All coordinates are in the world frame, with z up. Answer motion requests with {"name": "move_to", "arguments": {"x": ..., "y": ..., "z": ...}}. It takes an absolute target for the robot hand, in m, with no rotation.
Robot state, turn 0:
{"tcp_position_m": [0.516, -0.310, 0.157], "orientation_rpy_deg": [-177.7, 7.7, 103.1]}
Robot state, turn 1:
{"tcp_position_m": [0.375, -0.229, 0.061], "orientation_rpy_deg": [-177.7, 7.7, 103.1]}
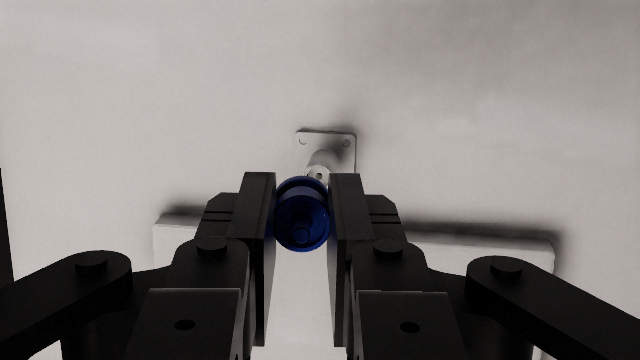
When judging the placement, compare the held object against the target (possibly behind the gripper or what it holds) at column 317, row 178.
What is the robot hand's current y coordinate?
-0.229
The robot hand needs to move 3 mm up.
{"name": "move_to", "arguments": {"x": 0.375, "y": -0.229, "z": 0.064}}
